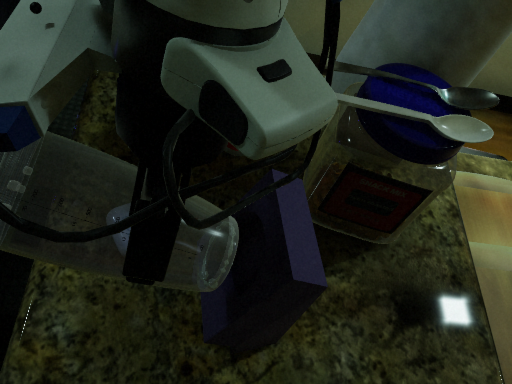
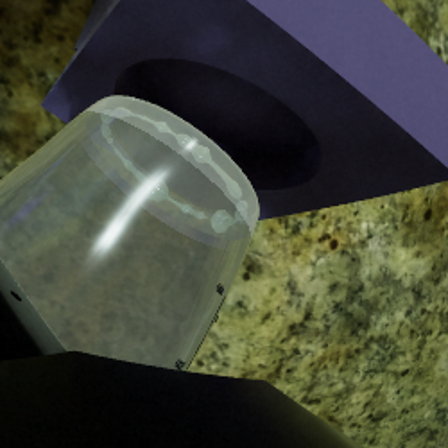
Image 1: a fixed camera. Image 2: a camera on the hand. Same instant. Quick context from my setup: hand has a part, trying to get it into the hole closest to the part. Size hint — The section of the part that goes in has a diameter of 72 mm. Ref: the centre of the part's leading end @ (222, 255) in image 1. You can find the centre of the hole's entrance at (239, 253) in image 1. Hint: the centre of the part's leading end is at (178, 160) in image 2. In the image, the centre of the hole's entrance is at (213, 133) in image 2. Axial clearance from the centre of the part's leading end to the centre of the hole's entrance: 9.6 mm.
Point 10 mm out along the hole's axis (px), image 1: (229, 250)
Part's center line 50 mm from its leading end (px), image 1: (168, 237)
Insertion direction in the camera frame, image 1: [0.81, 0.26, 0.53]
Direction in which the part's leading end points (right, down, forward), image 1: [0.86, 0.35, 0.37]
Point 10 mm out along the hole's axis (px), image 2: (202, 158)
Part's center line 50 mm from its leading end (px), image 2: (87, 277)
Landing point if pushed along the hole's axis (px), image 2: (189, 137)
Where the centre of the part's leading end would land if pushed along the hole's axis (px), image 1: (231, 257)
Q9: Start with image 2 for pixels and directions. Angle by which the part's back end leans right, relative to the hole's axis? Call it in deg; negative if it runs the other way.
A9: -11
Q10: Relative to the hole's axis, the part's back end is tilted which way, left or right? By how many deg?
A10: Left, 11°
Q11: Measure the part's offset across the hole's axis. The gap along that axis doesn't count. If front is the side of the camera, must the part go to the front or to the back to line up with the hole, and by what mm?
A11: To the front, 11 mm.
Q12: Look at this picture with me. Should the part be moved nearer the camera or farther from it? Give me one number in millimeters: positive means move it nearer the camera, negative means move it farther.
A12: +11 mm
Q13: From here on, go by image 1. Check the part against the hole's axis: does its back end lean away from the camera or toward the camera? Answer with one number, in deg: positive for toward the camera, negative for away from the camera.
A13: -9
